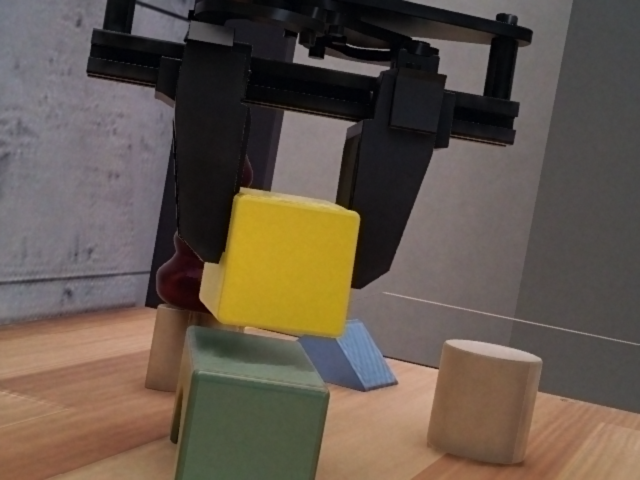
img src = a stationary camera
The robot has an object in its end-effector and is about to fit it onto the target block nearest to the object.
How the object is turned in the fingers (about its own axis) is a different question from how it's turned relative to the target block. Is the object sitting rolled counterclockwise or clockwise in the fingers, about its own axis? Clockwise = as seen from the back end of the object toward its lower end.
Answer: Counterclockwise
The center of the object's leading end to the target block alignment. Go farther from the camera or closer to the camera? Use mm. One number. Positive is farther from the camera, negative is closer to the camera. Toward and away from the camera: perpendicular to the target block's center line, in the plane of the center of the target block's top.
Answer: -0.3
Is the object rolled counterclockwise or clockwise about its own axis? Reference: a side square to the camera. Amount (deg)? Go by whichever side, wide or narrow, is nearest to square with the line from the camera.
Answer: Counterclockwise, 13 degrees
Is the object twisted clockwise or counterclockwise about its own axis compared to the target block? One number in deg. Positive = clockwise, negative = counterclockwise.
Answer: -7
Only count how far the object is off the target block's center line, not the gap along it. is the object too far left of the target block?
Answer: no
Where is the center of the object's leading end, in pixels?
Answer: (268, 320)
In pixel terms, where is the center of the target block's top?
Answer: (253, 353)
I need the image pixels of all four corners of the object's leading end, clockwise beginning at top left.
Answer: (197, 301), (314, 317), (343, 339), (216, 323)
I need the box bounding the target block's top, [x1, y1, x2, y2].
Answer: [187, 323, 332, 389]
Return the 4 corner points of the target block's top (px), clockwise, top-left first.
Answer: (187, 323), (301, 340), (332, 389), (193, 368)
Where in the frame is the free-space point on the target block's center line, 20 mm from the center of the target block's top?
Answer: (267, 269)
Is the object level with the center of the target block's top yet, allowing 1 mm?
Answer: No
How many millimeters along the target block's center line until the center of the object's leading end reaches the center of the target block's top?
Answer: 8.3 mm
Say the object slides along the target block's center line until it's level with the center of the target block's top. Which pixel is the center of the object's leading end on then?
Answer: (262, 354)
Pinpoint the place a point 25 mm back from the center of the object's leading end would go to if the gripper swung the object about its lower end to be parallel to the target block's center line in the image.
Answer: (286, 214)
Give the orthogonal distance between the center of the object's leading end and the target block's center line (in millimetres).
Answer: 2.2 mm
